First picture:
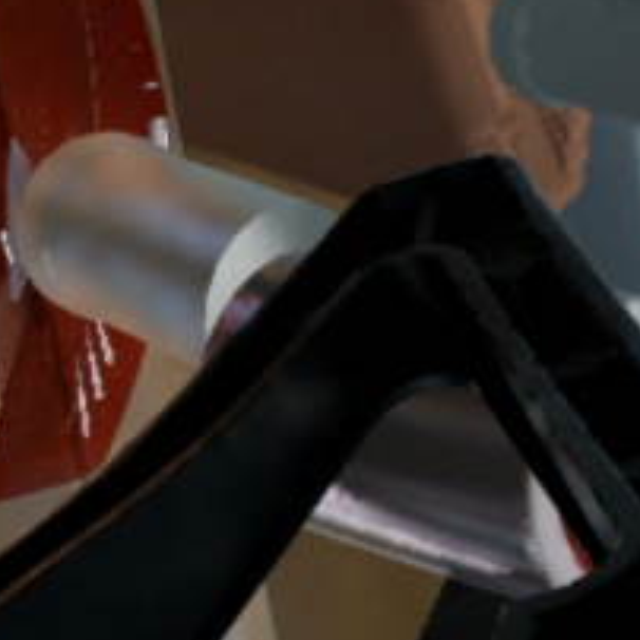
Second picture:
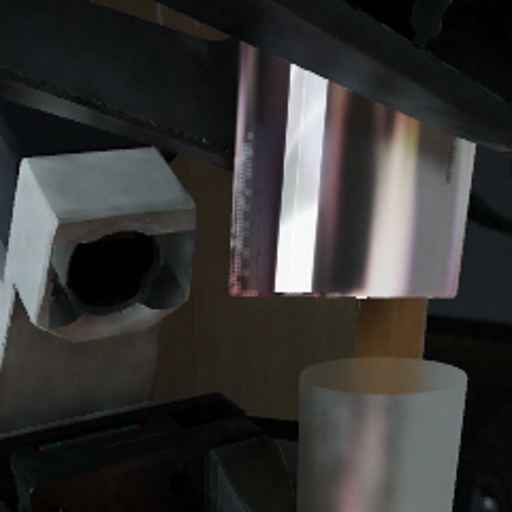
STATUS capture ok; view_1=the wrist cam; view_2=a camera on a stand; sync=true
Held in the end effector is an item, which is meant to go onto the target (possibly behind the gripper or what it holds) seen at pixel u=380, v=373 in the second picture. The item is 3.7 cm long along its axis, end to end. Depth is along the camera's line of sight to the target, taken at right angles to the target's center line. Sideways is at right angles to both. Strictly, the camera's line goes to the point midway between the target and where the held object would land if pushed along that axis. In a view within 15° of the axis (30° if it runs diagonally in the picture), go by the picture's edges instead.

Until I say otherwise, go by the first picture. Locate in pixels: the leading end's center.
[304, 381]
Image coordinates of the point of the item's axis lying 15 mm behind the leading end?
[427, 410]
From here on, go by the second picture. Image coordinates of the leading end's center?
[338, 296]
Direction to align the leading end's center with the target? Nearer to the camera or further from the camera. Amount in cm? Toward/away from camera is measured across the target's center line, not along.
0.40 cm further
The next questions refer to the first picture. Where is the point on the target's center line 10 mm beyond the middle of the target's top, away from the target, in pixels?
[358, 330]
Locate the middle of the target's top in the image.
[287, 299]
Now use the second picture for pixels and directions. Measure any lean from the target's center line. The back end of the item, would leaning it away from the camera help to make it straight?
No
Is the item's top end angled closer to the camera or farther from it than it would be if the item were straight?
It's angled farther from the camera.
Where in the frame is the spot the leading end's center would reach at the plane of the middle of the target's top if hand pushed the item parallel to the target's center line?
[334, 381]
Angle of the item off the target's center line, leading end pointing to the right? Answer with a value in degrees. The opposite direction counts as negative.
-2
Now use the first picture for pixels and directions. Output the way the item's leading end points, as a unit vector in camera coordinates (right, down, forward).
[-0.69, -0.03, 0.72]
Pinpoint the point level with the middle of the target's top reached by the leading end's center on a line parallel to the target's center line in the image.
[241, 350]
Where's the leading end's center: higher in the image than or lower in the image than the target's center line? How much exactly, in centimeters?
0.58 cm lower
